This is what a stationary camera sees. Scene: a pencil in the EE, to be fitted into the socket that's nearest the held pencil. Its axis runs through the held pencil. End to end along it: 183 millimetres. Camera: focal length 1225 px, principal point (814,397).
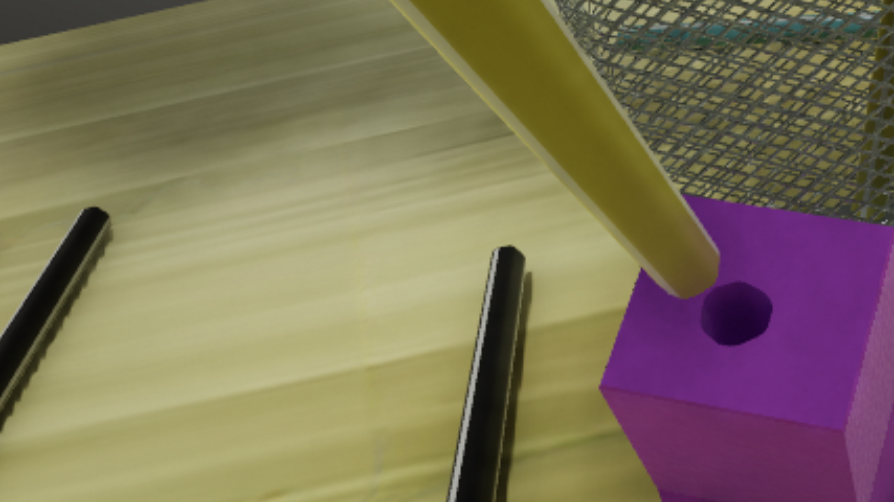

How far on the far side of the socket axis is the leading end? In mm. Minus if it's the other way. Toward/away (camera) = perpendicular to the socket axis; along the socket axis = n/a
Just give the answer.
-0.6
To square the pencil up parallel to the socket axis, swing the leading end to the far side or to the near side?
Near side
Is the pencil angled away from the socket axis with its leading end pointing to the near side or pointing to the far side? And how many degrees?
Far side, 14.6°
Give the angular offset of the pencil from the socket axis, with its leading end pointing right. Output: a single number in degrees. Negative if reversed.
6.2
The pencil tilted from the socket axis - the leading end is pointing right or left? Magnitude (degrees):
Right, 6.2°
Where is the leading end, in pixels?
(686,264)
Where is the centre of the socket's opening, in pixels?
(735,313)
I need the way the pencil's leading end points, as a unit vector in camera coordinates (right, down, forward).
[0.12, 0.17, 0.98]
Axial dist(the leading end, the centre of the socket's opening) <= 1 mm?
No
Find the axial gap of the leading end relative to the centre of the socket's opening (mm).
13.9 mm
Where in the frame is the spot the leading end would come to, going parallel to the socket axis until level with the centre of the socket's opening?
(708,326)
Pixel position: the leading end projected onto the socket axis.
(715,250)
